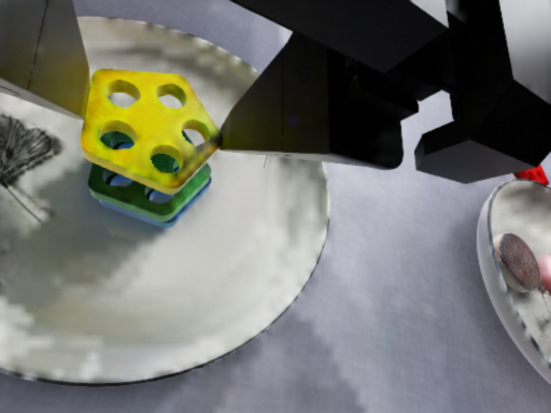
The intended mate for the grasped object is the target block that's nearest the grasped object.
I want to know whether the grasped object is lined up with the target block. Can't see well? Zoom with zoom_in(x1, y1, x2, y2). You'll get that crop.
zoom_in(40, 40, 270, 270)
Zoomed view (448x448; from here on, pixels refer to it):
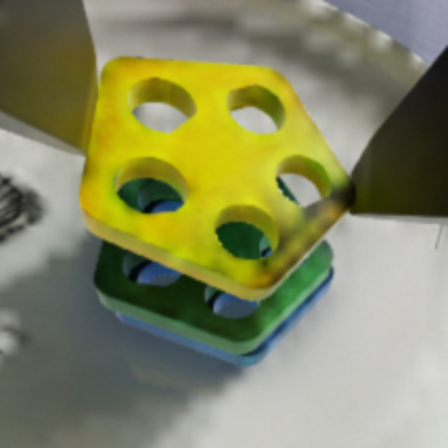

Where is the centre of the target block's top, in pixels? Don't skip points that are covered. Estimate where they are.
(218, 239)

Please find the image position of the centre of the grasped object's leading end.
(221, 181)

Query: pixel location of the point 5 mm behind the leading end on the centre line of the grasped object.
(225, 169)

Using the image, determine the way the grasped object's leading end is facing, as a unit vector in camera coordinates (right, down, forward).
[-0.49, 0.29, 0.82]

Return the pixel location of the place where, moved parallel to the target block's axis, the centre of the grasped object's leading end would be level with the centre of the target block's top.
(221, 227)

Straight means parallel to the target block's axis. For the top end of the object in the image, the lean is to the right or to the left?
right

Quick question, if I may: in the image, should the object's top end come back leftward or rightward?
It should come back 7° leftward.

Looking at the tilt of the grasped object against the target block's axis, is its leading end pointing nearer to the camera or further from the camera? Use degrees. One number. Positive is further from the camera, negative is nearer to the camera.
7

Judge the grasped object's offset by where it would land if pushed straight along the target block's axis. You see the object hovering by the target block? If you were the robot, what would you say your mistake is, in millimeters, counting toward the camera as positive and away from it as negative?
-3.3 mm

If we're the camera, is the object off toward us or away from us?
away from us
